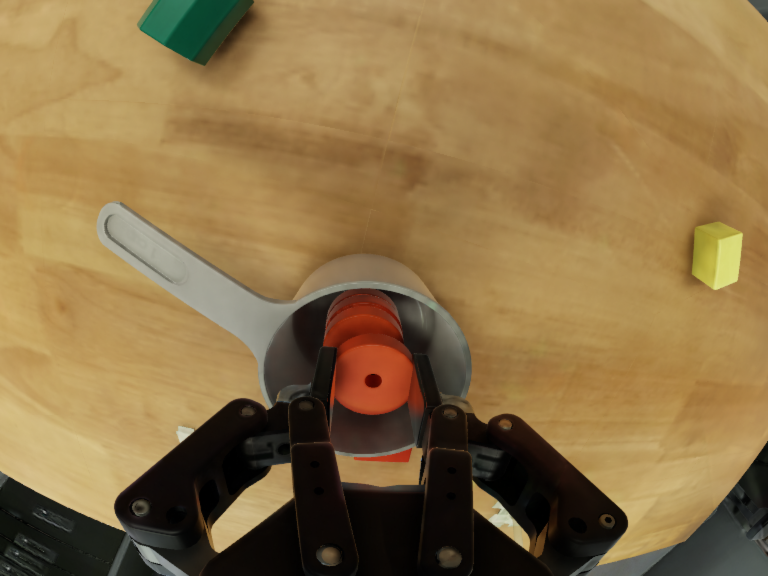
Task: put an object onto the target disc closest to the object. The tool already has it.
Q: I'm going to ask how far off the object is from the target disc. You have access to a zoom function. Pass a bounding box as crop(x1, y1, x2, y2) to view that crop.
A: crop(280, 240, 480, 440)
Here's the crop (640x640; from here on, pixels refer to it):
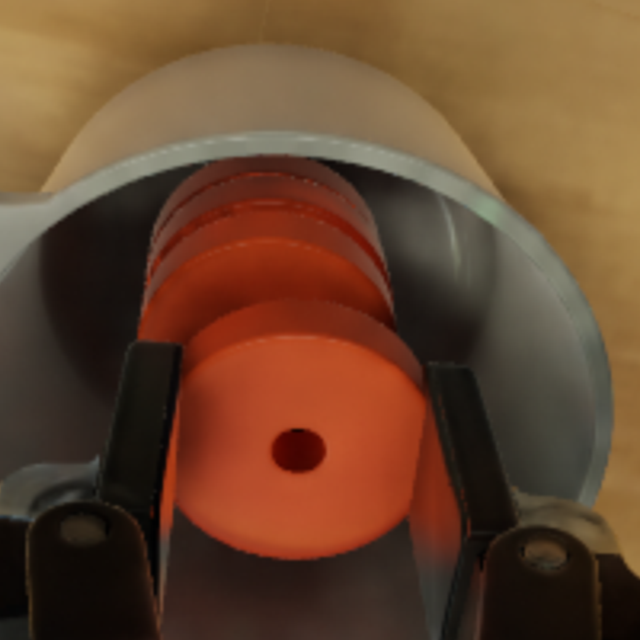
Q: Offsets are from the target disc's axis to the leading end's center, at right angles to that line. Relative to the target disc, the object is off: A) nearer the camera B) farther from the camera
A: B
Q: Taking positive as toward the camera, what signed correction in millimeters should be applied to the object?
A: +4.7 mm
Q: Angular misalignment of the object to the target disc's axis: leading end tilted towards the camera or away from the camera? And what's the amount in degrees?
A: 1° towards
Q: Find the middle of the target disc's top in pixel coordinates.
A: [268, 357]
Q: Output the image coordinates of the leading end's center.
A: [296, 413]
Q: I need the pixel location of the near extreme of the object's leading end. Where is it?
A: [291, 295]
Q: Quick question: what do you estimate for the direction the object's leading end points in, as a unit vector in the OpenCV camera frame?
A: [-0.04, -0.38, 0.92]
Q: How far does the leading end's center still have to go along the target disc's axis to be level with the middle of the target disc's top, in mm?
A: 7.5 mm
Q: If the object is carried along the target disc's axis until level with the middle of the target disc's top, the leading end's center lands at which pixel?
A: [294, 384]
